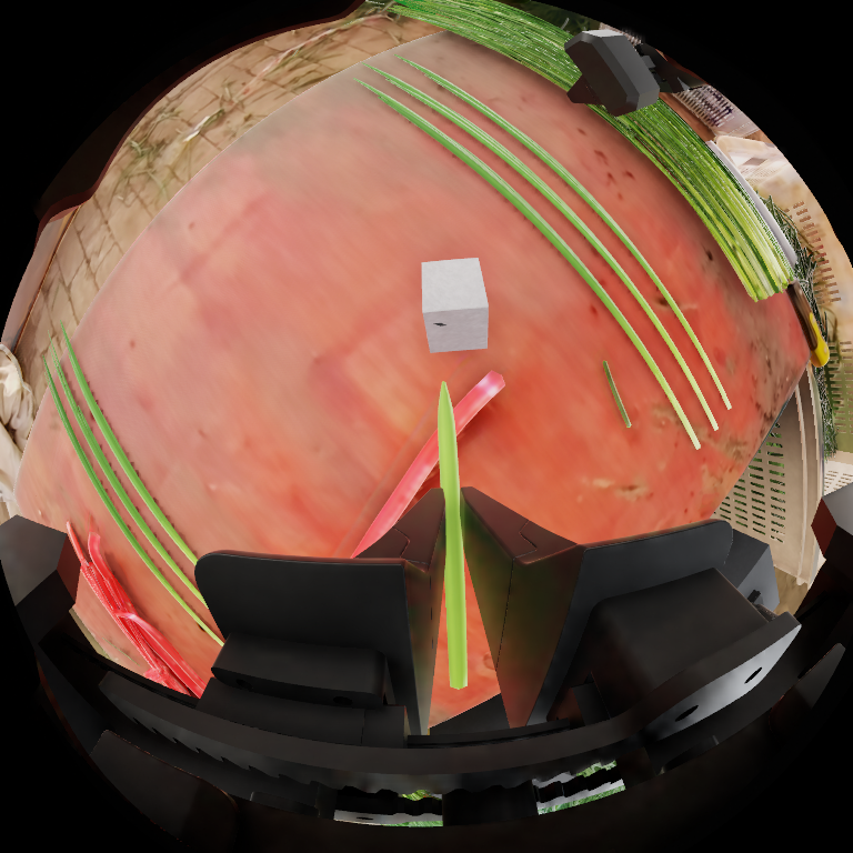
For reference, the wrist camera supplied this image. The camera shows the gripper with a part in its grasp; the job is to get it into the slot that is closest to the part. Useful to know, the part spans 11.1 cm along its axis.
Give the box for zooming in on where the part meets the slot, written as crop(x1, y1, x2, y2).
crop(340, 290, 550, 500)
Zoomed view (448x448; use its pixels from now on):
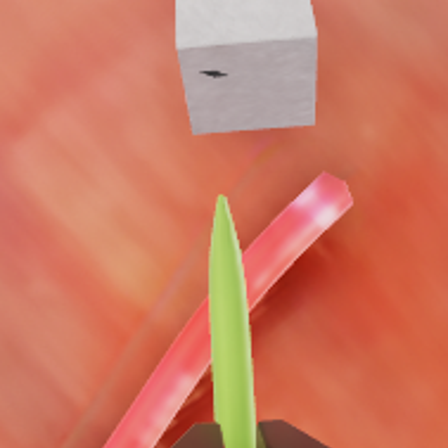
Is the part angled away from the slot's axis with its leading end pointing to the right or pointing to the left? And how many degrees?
left, 1°
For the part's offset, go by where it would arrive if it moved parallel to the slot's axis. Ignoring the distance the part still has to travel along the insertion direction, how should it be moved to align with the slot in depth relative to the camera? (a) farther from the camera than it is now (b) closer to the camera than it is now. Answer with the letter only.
a
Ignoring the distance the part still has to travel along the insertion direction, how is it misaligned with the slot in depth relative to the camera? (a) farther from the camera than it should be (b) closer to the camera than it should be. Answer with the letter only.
b
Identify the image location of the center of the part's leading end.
(221, 194)
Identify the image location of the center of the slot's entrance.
(215, 73)
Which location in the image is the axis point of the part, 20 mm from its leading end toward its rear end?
(227, 290)
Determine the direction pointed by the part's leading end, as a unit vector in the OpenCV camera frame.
[-0.03, -0.89, 0.46]
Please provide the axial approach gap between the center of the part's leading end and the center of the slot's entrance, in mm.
33.3 mm
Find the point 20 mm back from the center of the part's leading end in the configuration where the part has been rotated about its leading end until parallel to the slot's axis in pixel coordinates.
(226, 290)
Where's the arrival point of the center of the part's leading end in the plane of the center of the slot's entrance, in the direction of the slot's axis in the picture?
(214, 67)
